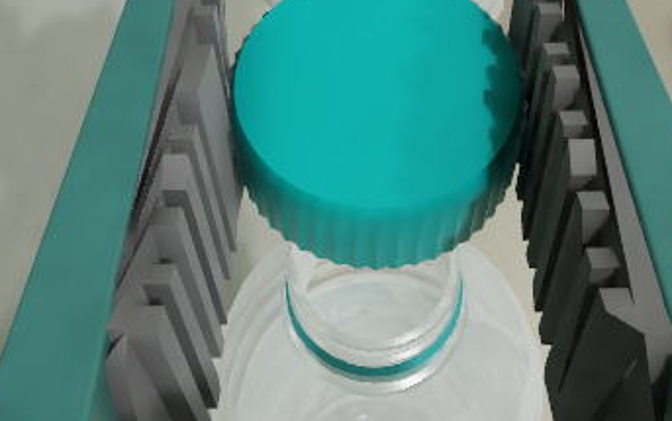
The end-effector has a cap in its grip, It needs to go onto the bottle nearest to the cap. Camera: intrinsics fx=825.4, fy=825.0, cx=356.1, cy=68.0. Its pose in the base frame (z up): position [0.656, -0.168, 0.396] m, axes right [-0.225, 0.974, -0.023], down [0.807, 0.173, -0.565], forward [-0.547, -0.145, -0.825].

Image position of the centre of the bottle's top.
(373, 260)
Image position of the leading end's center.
(376, 136)
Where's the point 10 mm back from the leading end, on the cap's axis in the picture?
(376, 88)
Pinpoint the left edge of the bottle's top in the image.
(284, 260)
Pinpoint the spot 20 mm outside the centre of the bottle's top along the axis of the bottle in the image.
(372, 205)
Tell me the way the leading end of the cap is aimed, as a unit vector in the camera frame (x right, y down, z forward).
[0.02, 0.57, 0.82]
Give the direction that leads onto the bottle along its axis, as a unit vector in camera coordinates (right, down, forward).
[0.02, 0.57, 0.82]
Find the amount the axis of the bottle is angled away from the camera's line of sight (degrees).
21 degrees
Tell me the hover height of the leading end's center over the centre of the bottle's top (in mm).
42.3 mm
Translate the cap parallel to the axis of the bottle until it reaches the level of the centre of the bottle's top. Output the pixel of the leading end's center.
(377, 270)
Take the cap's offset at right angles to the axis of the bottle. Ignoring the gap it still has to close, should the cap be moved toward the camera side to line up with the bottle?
No
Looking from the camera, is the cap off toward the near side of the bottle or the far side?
Near side
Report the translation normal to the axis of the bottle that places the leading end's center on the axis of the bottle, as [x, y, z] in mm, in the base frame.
[-1.6, -0.9, 0.0]
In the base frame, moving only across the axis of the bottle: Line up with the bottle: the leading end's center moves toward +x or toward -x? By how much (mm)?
-x, 1.6 mm
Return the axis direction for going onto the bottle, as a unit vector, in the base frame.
[0.00, 0.00, -1.00]
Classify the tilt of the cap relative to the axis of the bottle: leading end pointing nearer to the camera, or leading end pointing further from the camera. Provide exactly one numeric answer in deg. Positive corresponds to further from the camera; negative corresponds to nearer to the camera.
-1
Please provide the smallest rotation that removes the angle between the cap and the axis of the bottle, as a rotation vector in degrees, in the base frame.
[0, 1, 0]
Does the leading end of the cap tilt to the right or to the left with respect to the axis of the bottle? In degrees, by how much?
0 degrees
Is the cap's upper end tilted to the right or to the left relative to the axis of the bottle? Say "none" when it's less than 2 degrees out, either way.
none
